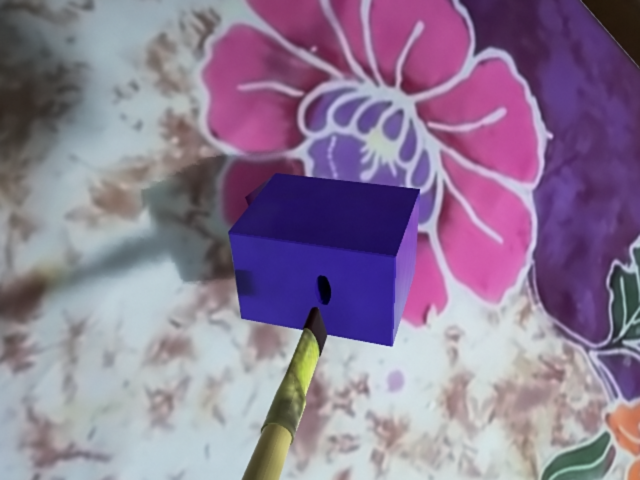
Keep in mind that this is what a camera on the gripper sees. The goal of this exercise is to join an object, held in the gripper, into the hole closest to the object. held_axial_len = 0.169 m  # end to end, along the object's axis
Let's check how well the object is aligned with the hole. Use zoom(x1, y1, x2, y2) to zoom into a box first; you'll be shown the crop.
zoom(180, 200, 420, 440)
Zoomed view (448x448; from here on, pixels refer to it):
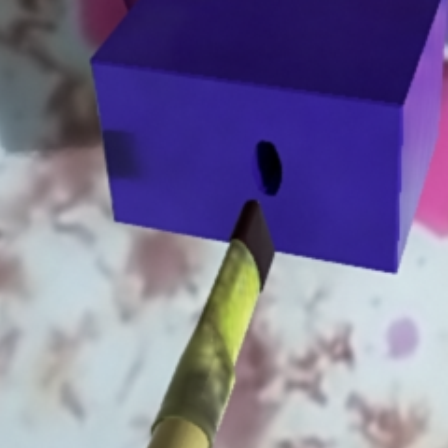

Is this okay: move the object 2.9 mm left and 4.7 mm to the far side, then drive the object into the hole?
No. Swing the object's tail end 2.8 degrees left and 6.8 degrees to the far side, pivoting on its leading end. Then make that move, and slide it straight in.

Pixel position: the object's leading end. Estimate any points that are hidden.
[260, 225]

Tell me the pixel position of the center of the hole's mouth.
[266, 168]

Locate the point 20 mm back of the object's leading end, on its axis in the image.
[226, 316]

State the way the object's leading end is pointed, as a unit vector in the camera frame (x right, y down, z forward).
[0.22, -0.47, 0.86]

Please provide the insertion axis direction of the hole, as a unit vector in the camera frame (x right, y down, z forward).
[0.30, -0.54, 0.79]

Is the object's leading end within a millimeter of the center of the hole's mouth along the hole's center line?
no

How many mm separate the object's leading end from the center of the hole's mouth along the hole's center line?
16.8 mm

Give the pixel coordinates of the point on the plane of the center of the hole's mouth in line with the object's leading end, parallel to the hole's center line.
[292, 156]

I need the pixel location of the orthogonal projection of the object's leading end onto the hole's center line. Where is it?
[232, 237]
